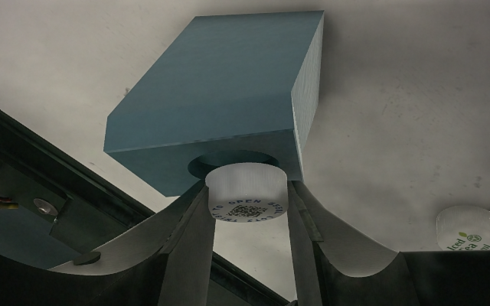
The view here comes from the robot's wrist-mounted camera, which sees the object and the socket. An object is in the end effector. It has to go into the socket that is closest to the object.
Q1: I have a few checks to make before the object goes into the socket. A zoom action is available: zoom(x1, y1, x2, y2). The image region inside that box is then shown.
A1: zoom(160, 80, 380, 300)
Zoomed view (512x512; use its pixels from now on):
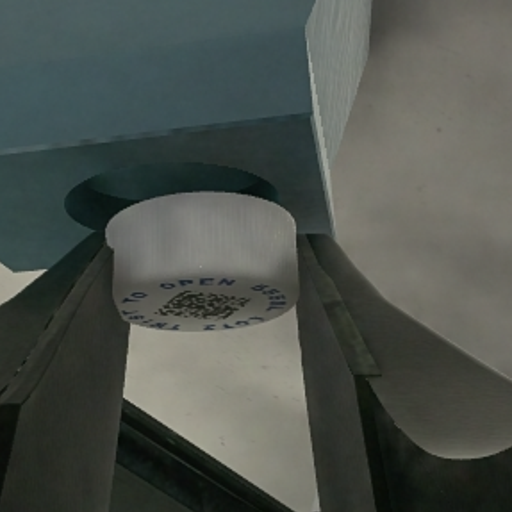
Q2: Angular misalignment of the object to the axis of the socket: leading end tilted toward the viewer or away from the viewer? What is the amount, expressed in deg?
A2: Away, 3°
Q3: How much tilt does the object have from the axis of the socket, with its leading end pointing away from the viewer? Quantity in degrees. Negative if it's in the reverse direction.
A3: 3
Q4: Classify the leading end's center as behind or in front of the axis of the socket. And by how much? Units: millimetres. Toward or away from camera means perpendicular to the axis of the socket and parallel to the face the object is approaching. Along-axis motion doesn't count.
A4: In front, 0.4 mm
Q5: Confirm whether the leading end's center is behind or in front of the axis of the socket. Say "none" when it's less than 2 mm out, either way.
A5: none
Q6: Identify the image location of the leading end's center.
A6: (200, 231)
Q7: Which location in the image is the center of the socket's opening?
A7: (172, 205)
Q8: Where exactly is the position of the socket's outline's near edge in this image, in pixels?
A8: (169, 162)
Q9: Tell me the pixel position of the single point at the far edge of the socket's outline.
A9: (174, 240)
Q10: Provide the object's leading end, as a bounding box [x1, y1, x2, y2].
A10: [105, 191, 295, 264]
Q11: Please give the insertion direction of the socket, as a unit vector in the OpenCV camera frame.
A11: [-0.04, -0.92, 0.40]
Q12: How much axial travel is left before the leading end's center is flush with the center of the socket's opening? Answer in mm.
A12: 4.7 mm
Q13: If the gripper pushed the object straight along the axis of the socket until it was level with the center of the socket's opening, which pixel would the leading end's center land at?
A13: (199, 203)
